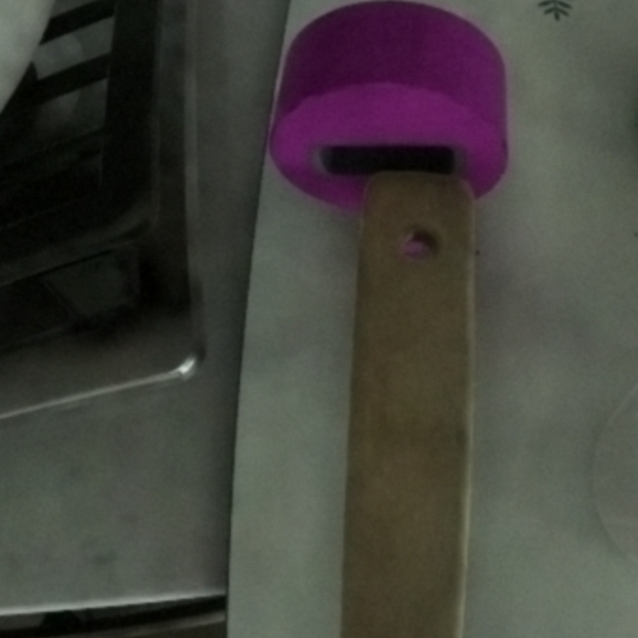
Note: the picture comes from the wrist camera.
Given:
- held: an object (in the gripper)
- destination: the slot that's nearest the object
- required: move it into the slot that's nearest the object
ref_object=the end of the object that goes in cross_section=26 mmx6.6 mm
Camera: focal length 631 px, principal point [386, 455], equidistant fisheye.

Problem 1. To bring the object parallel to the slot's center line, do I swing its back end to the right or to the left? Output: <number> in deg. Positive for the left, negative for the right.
1
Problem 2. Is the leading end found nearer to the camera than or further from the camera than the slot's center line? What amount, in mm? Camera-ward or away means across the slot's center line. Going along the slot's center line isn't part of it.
3.4 mm further
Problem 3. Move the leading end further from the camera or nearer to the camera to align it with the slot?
nearer
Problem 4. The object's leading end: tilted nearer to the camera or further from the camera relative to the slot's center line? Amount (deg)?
0°
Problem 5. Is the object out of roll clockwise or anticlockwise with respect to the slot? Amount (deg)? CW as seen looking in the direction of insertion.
7° clockwise
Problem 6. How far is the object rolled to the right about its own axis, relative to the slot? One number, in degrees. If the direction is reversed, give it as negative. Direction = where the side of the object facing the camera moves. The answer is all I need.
7
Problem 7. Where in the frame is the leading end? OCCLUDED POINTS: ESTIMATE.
[420, 175]
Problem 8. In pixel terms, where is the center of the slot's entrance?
[387, 160]
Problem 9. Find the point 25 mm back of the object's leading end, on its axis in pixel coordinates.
[416, 269]
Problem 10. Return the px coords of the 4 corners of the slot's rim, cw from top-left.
[316, 147], [455, 147], [455, 175], [326, 174]
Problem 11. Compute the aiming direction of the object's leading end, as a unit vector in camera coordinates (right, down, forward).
[0.05, -0.99, 0.13]
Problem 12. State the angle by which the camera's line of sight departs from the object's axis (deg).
57
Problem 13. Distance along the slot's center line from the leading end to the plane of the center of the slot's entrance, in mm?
1.6 mm
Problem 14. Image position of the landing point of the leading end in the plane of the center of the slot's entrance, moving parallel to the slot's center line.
[420, 170]
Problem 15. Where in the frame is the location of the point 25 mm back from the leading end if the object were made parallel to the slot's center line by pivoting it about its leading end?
[414, 269]
